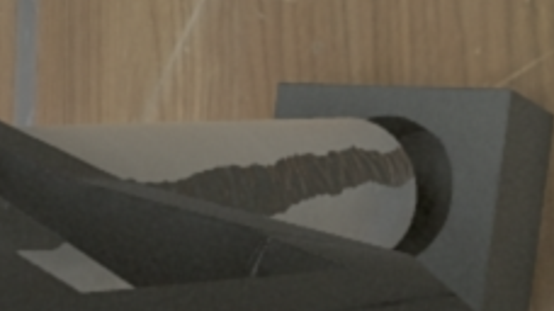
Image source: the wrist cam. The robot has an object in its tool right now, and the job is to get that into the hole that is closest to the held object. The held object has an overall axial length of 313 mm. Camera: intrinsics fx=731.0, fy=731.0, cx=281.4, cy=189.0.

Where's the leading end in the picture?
(349, 190)
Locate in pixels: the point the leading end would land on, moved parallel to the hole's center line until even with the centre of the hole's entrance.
(356, 192)
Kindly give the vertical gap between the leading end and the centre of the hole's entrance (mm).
4.7
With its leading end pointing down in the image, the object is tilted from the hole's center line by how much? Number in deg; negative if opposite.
-10
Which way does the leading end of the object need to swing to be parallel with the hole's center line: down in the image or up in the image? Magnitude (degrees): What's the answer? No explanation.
10° down
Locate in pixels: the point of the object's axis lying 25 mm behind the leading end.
(307, 199)
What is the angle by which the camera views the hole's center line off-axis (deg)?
28
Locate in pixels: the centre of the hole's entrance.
(379, 190)
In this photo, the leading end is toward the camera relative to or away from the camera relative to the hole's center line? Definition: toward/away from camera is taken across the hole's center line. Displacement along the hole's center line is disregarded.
away
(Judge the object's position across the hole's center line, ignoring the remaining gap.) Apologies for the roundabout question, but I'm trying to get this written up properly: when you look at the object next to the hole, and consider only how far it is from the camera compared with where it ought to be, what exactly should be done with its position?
Move it closer to the camera
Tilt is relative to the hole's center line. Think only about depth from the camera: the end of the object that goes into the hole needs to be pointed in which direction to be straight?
Toward the camera
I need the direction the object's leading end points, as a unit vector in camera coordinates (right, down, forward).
[0.55, -0.09, 0.83]
